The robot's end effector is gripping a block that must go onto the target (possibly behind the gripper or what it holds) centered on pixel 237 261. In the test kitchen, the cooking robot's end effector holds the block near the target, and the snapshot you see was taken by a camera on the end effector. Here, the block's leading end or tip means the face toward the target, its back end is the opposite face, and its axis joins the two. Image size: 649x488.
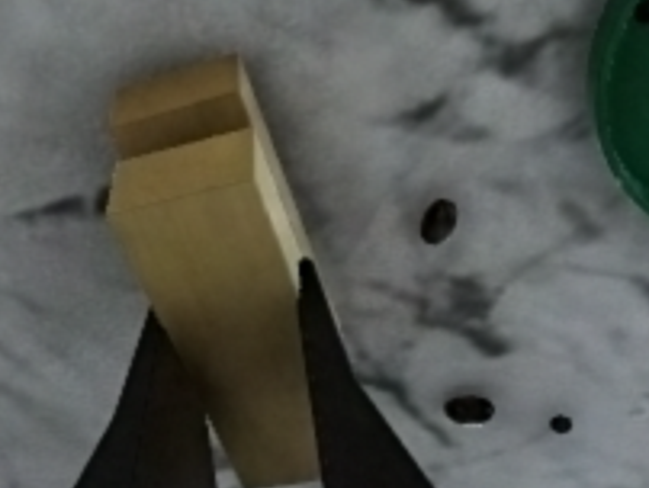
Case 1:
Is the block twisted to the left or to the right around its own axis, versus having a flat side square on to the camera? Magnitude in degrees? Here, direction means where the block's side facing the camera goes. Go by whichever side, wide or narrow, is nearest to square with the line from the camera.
Left, 17 degrees
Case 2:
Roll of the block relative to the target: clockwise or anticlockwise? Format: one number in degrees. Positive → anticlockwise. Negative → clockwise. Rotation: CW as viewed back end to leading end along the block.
-1
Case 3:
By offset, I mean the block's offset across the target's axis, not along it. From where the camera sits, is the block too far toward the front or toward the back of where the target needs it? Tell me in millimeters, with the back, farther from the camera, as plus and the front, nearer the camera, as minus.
+2 mm
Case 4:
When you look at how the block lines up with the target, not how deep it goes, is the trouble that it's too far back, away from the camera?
Yes
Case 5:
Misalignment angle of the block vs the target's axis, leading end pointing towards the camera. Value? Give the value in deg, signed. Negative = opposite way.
0
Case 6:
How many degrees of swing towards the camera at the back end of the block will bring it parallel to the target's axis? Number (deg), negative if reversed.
0
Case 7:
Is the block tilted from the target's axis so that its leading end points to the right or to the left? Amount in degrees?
Right, 1 degree
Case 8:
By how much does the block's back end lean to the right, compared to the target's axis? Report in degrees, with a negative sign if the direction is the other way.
-1
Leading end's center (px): (248, 298)
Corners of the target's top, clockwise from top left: (104, 127), (240, 87), (350, 374), (235, 399)
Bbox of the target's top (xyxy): [104, 87, 350, 399]
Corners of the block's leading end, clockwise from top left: (115, 161), (253, 125), (360, 412), (244, 433)
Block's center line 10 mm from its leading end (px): (248, 336)
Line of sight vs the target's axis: 41 degrees
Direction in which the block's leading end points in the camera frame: [0.07, -0.54, 0.84]
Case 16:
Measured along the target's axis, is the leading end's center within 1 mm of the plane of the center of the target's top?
No
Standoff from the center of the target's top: 8 mm
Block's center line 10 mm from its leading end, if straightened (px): (249, 336)
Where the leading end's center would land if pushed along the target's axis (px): (247, 269)
